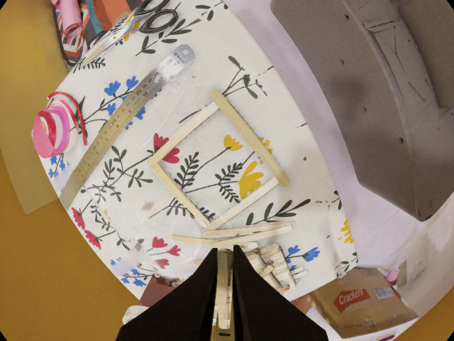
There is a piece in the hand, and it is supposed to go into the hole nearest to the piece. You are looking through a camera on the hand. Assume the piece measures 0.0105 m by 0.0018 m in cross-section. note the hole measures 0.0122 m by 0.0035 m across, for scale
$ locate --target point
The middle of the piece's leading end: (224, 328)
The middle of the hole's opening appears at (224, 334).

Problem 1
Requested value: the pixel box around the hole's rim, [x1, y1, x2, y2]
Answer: [218, 332, 230, 336]
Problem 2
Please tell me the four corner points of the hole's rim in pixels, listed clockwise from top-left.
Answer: (219, 332), (230, 333), (230, 336), (218, 335)
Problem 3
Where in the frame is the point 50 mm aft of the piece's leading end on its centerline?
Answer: (224, 307)
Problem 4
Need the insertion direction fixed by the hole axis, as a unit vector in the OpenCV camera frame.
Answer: [0.00, 0.97, 0.23]
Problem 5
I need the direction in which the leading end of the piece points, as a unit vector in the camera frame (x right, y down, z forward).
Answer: [-0.02, 0.93, 0.37]
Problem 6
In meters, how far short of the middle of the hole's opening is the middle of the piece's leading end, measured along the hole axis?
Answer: Can't tell exactly from this far: about 0.0180 to 0.0420 m. A closer look would help.
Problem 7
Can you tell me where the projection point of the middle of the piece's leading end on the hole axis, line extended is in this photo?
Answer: (224, 326)
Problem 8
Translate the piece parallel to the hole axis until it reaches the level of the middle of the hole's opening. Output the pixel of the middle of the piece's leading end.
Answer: (224, 336)
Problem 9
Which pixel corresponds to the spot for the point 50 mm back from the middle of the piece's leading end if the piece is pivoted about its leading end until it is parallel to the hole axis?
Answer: (223, 300)
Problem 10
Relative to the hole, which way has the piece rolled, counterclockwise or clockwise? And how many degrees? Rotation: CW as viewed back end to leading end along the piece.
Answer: Hard to tell from this view: probably between 18 deg clockwise and 13 deg counterclockwise. A closer look or another angle would help.
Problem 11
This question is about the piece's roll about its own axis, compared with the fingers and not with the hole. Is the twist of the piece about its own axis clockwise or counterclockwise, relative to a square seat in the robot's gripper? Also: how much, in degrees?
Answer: Hard to tell from this view: probably between 22 deg clockwise and 9 deg counterclockwise. A closer look or another angle would help.
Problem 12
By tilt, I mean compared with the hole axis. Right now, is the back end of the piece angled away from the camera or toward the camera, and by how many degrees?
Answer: Toward the camera, 9 degrees
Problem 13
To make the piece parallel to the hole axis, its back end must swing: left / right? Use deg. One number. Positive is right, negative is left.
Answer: -1
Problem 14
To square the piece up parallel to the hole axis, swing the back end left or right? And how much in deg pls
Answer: Left, 1 deg
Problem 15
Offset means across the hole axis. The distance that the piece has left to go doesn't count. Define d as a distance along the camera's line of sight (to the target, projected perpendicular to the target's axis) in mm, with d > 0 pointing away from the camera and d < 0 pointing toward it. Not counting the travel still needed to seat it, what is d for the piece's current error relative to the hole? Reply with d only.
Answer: -2.9
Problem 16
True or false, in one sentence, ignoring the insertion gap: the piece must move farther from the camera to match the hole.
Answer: True, it must move farther from the camera.
